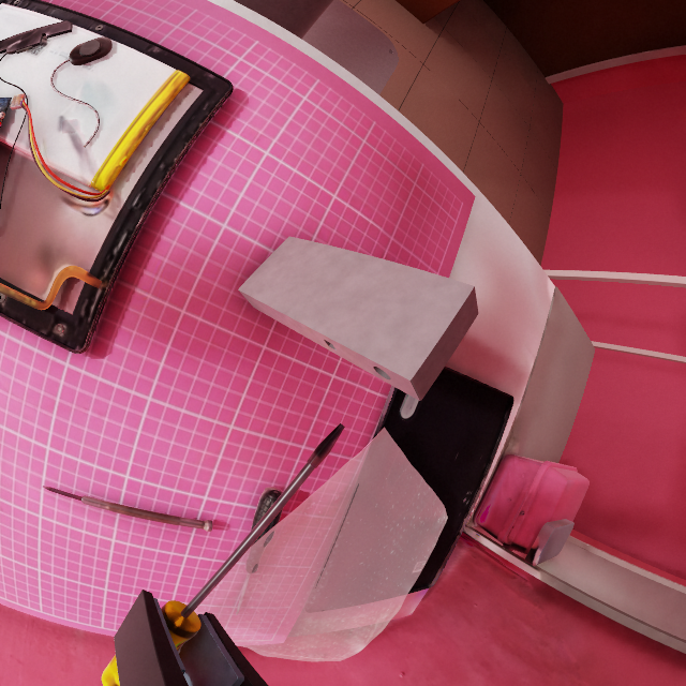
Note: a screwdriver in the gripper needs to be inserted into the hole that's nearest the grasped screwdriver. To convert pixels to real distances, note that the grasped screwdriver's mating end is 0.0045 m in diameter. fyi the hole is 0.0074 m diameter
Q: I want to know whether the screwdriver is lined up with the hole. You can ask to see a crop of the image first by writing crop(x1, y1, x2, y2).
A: crop(250, 330, 400, 480)
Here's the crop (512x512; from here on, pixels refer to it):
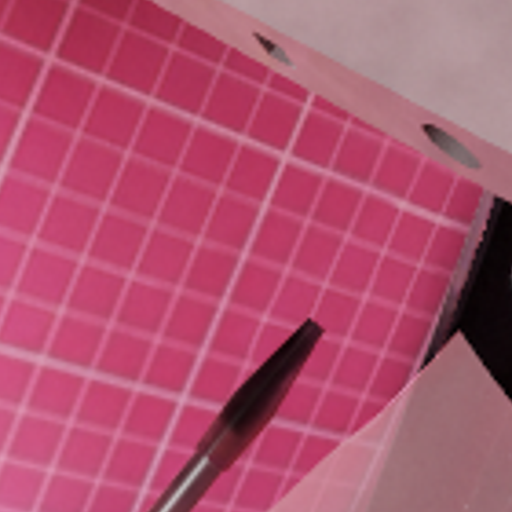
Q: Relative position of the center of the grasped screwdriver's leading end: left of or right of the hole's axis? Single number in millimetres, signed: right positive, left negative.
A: +0.1
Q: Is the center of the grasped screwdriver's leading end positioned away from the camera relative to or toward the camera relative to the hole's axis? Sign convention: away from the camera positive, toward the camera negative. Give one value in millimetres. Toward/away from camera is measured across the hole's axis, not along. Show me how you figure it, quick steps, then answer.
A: Leading end at (316, 323), hole at (451, 147)
Gap along the axis ≈ 22.7 mm
Pushed straight in, it lands at (456, 142)
Its miss has a component of 6.7 px toward the camera
Scale that way ≈ 2.41 px/mm
Offset = 6.7 / 2.41 = 2.8 mm
Final answer: -2.8
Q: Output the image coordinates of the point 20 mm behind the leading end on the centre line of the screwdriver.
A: (190, 486)
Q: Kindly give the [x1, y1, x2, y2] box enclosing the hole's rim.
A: [422, 123, 481, 169]
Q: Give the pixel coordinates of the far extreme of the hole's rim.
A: (446, 154)
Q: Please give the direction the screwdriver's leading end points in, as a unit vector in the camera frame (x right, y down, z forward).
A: [0.60, -0.76, 0.23]
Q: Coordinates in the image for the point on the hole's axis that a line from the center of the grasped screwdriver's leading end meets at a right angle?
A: (315, 324)
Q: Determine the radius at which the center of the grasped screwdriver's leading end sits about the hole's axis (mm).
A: 2.8 mm
